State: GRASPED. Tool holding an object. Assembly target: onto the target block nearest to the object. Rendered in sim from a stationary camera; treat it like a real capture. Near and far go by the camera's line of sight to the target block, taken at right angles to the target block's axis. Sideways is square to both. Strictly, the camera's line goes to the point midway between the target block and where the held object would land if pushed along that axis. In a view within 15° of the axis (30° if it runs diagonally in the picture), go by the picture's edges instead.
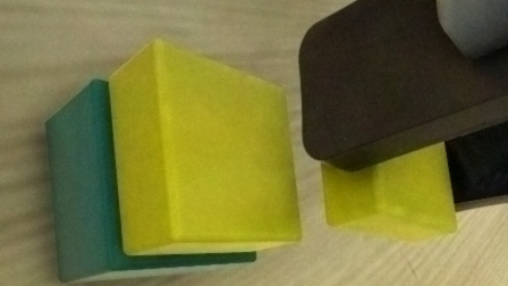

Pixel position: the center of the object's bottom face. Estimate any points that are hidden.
[364, 155]

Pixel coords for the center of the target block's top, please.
[240, 151]

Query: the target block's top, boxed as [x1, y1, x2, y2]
[153, 32, 305, 242]

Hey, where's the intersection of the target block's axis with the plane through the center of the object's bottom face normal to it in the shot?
[298, 126]

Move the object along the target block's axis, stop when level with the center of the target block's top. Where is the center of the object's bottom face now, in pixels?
[309, 174]

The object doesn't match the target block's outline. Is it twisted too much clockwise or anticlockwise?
clockwise

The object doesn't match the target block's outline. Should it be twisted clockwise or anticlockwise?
anticlockwise

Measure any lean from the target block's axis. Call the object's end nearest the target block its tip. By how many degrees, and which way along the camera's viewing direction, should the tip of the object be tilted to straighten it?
2° away from the camera

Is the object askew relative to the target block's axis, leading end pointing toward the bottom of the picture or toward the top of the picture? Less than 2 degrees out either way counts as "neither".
down

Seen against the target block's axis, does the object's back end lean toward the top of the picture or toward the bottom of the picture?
up

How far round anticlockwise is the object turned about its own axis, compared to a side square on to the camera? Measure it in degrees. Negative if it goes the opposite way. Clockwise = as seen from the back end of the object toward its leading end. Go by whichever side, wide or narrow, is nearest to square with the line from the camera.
-27

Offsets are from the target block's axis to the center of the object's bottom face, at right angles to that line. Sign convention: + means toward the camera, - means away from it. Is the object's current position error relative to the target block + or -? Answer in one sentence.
The error is -.

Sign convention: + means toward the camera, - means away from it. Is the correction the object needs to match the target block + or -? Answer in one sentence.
The correction is +.
